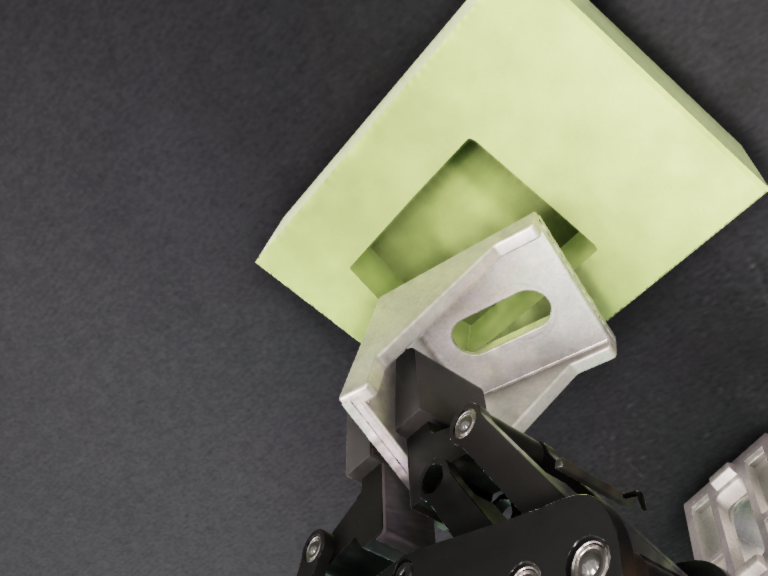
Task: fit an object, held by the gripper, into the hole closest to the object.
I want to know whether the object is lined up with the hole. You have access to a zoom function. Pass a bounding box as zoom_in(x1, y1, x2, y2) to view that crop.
zoom_in(260, 0, 720, 460)
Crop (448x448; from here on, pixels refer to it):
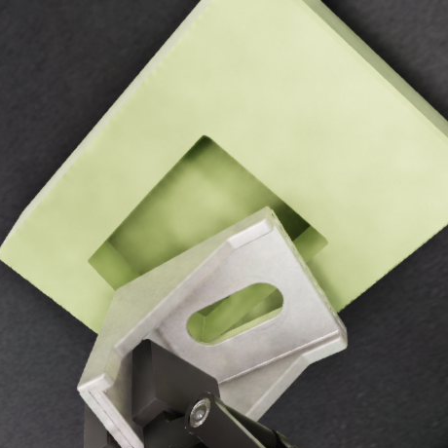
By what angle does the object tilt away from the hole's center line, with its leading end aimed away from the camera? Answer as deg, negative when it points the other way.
1
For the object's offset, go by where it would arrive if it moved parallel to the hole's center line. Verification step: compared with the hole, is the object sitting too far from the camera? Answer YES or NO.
YES
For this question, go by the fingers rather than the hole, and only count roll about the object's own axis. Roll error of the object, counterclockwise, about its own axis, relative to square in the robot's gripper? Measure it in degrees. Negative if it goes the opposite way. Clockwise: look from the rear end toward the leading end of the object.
-16
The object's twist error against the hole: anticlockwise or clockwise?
The twist error is clockwise.
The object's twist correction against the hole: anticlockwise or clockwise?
The twist correction is anticlockwise.
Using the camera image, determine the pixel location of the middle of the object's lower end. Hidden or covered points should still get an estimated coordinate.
(227, 305)
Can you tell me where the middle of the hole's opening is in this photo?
(200, 254)
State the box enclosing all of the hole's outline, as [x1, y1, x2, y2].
[79, 132, 330, 358]
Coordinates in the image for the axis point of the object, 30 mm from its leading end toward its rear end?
(219, 382)
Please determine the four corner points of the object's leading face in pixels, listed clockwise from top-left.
(151, 324), (290, 255), (308, 284), (170, 349)
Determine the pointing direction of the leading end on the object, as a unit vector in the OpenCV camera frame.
[0.17, -0.47, 0.87]
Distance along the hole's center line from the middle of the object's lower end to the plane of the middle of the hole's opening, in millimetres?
3.4 mm
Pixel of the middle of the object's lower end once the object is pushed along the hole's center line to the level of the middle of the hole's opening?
(228, 297)
